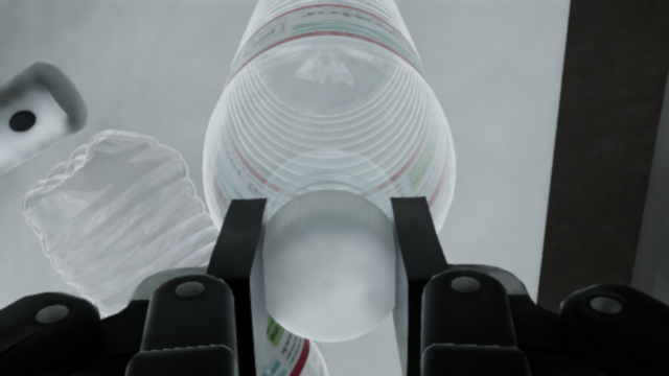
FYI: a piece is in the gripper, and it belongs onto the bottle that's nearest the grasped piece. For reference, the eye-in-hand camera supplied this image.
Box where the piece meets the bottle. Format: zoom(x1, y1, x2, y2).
zoom(190, 70, 480, 360)
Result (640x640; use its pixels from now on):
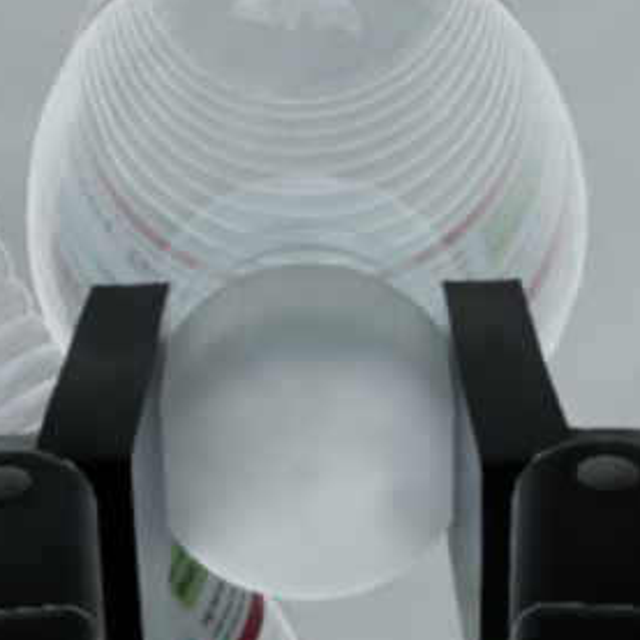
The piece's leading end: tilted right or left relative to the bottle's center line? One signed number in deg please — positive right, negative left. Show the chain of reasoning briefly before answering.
Leading end at [308, 406]
10 mm back along its center line: [307, 460]
If it were straight, that would be at [310, 464]
The difference has a component of 2.2 px left
At about 11.97 px/mm, that's 2.2 / 11.97 = 0.2 mm
Its tail end leans asin(0.2 / 10) = 1° that way, so its leading end points right
Answer: 1
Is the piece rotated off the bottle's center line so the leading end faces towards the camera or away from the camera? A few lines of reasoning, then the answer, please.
If it were straight, the piece would be seen about 29° from end-on
It's seen about 27° from end-on
Its tail end leans 29 - 27 = 2° towards the camera, so its leading end points away from the camera
Answer: away
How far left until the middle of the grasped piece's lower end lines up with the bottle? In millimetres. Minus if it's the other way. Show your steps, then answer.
Leading end at [308, 406], bottle at [307, 369]
Gap along the axis ≈ 6.6 mm
Pushed straight on, it lands at [307, 371]
Its miss has a component of 0.2 px left
Scale that way ≈ 10.8 px/mm
Offset = 0.2 / 10.8 = 0.0 mm
Answer: 0.0
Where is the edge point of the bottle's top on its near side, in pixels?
[304, 227]
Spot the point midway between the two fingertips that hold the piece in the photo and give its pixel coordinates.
[306, 375]
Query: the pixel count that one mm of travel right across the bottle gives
10.8
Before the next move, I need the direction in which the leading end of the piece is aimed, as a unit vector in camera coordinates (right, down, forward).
[0.00, -0.37, 0.93]
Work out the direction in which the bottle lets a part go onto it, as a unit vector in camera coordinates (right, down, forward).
[-0.02, -0.41, 0.91]
